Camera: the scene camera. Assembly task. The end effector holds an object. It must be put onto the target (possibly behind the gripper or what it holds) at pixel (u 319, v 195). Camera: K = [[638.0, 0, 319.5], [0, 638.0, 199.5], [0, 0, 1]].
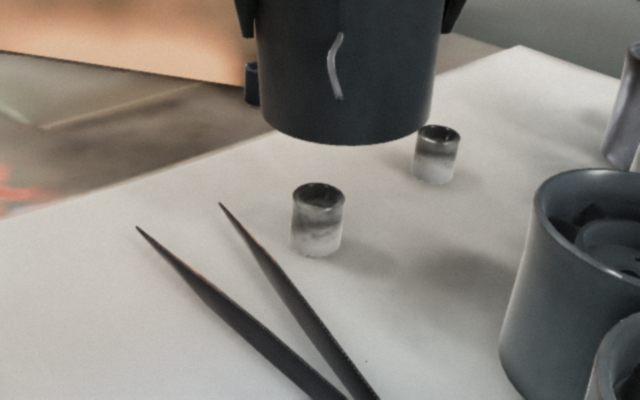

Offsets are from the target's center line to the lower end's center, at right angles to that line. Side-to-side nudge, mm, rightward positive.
-5.4 mm
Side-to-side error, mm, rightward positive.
5.4 mm
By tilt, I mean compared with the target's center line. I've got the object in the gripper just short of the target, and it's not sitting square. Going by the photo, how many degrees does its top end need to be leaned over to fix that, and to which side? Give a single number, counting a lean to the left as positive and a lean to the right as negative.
-4°
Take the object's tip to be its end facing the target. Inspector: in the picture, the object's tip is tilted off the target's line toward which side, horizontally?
Right
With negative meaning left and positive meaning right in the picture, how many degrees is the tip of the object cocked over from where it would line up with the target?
4°
